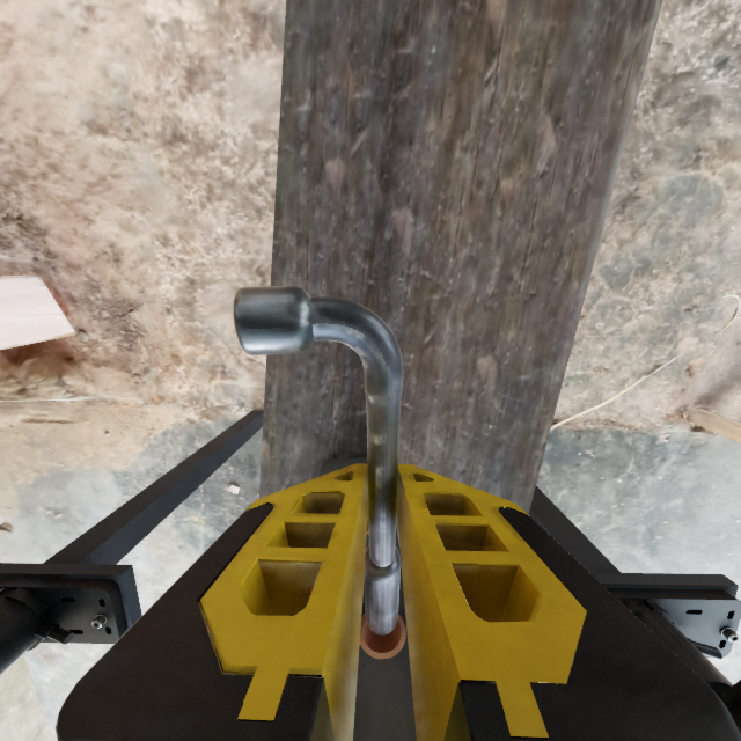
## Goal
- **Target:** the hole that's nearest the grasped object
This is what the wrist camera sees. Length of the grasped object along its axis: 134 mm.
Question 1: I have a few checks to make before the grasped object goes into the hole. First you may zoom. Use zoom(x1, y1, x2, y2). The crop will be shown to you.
zoom(280, 490, 470, 680)
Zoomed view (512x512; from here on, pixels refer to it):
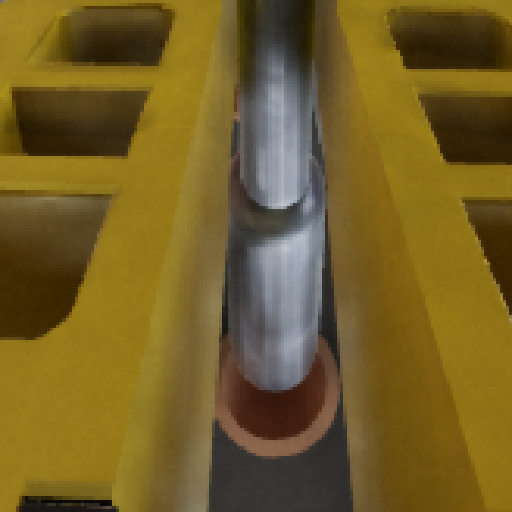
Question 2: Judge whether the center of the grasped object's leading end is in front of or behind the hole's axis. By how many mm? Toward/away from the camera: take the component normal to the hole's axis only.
behind, 4.1 mm
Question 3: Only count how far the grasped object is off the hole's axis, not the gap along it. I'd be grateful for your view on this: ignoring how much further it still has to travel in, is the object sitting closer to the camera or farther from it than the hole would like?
farther
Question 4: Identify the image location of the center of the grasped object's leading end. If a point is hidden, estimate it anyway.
[273, 338]
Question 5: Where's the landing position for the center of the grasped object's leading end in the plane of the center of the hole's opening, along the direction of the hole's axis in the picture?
[273, 349]
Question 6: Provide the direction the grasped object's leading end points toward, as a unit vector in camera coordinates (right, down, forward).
[0.03, 0.92, 0.39]
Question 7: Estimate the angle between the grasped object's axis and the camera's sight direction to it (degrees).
24.6 degrees
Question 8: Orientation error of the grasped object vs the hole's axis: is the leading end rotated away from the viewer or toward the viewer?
away
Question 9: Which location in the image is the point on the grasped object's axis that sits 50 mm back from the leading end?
[268, 120]
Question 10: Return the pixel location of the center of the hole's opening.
[274, 379]
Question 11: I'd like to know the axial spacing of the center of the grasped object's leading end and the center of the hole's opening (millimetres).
2.2 mm
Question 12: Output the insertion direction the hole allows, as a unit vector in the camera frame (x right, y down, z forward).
[0.01, 0.98, 0.18]
